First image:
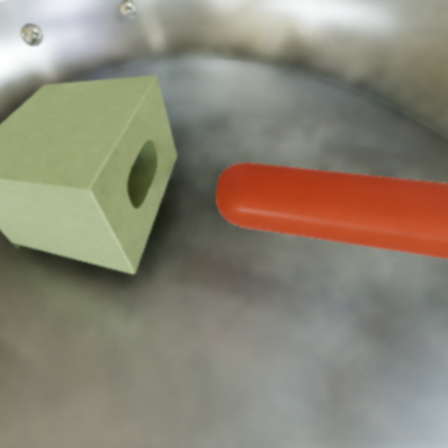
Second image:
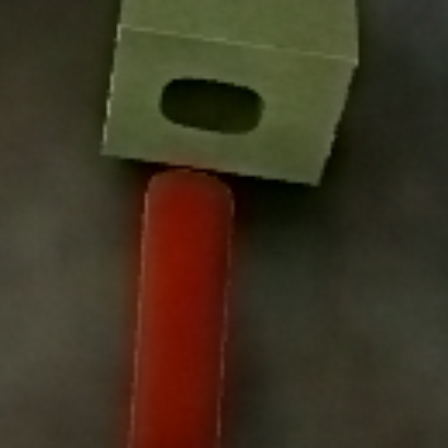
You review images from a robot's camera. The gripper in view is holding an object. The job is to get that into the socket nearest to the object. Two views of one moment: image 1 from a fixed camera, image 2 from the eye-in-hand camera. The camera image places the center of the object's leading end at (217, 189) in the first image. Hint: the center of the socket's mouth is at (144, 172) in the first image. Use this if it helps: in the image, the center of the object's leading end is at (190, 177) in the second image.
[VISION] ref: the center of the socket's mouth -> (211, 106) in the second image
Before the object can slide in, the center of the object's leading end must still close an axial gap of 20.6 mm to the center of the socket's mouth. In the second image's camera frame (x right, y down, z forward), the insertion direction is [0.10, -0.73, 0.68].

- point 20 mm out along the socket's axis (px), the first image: (217, 178)
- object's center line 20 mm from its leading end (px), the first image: (314, 202)
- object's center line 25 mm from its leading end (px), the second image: (183, 282)
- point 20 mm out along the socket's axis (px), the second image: (206, 175)
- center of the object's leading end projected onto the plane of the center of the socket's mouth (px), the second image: (196, 107)
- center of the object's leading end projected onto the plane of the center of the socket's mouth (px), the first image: (141, 182)
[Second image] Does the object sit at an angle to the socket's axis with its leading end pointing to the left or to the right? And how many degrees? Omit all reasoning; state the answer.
1° left
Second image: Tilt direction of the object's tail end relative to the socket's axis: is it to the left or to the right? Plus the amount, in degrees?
1° right
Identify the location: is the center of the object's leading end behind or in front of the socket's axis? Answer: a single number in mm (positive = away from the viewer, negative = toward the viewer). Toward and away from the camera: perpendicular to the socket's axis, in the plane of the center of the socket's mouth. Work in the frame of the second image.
0
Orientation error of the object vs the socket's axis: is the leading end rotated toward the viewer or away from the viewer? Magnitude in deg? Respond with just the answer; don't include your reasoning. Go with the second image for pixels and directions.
4° toward
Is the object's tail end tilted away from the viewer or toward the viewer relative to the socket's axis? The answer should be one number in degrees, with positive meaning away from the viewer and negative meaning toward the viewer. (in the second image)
+4
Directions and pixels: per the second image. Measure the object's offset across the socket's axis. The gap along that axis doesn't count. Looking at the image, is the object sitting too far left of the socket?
Yes
